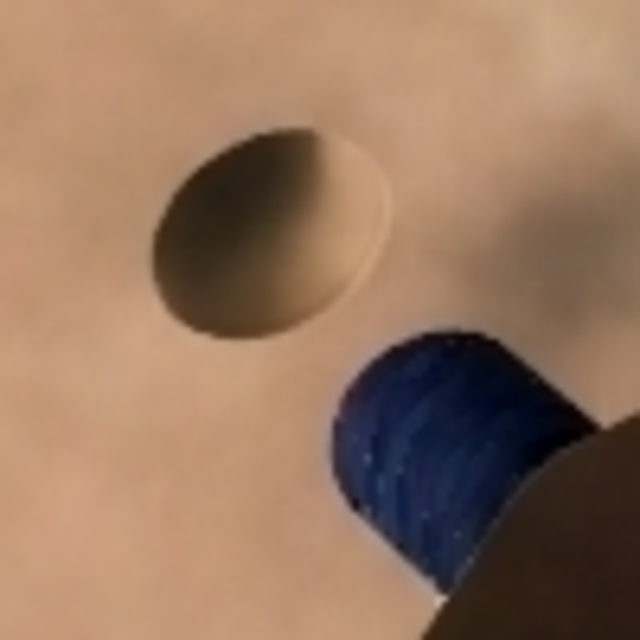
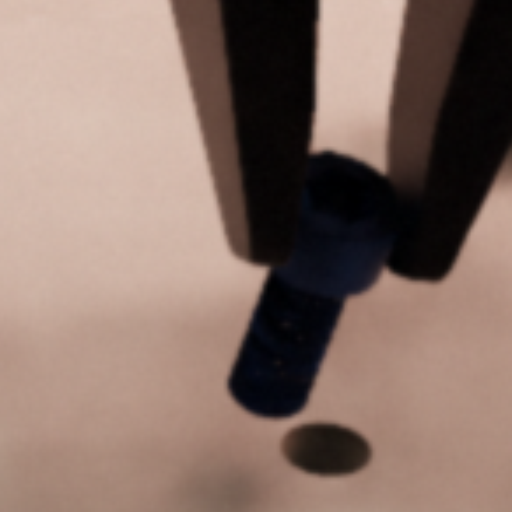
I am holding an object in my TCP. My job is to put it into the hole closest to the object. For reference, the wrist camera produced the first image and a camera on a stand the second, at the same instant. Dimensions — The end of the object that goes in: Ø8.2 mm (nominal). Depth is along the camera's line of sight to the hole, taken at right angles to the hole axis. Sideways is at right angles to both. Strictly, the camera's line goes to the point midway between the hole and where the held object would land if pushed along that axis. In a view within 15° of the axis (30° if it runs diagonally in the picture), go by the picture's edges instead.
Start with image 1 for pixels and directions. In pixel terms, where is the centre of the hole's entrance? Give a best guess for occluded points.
[271, 237]

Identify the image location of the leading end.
[428, 427]

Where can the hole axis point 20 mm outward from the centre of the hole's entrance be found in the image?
[479, 558]

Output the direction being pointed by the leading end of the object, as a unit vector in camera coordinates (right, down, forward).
[-0.41, -0.28, 0.87]

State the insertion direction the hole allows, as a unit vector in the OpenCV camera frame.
[-0.38, -0.50, 0.78]

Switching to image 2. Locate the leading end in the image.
[266, 393]

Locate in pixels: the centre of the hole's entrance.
[325, 448]

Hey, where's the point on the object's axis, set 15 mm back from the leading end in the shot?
[307, 288]

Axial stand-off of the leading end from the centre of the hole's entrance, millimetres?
6 mm

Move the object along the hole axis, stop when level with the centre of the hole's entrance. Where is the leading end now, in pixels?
[260, 444]

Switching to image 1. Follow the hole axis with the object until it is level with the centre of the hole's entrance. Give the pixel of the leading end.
[366, 333]

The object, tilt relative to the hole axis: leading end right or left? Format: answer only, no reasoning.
Left

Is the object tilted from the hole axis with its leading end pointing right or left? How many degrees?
8° left

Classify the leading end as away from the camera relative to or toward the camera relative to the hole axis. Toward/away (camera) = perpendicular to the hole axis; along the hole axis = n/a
Away

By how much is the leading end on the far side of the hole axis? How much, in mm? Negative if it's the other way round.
7

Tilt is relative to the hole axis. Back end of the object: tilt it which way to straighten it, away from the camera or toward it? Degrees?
Away from the camera, 11°

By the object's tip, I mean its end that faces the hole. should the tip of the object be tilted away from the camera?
no

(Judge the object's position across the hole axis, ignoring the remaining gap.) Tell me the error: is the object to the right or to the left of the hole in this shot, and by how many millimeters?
To the right, 1 millimeter

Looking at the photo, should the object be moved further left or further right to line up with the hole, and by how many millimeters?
Further left, 1 mm

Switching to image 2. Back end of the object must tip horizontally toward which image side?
Left

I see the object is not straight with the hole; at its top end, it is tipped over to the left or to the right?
It is tipped to the right.

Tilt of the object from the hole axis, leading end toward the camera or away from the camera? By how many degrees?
8° away

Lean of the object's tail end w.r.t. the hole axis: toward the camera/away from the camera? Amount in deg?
8° toward
